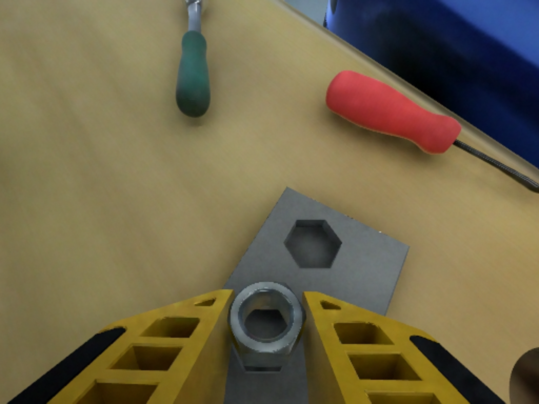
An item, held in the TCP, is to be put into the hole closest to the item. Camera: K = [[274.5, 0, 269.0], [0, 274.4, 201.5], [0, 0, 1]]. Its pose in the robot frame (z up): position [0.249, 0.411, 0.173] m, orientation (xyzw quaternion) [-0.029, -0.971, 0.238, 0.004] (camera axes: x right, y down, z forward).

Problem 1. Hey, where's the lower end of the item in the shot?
(265, 329)
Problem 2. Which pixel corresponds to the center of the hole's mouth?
(262, 338)
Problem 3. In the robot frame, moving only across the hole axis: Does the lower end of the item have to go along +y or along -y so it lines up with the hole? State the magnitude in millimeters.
+y, 2.1 mm
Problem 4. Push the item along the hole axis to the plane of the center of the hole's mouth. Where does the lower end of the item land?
(266, 332)
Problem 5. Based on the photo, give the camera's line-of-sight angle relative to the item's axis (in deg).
23 degrees
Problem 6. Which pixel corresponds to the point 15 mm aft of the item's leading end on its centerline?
(266, 307)
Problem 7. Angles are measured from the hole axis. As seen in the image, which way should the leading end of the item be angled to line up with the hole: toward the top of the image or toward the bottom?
top
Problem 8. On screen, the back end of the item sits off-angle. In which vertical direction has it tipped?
Up
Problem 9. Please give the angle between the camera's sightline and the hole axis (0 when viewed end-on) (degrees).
2 degrees
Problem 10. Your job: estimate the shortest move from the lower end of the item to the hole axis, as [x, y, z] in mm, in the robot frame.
[1.8, 2.1, 0.0]
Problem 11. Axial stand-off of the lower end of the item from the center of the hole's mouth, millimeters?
Unclear from nearly end-on: about 17 to 30 mm. A side view would settle it.
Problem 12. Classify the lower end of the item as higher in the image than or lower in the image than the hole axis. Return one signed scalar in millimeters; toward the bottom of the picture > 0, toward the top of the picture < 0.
-2.2
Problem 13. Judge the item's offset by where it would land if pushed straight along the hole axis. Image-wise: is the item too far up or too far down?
Too far up
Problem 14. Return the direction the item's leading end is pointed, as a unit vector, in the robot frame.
[0.04, 0.34, -0.94]
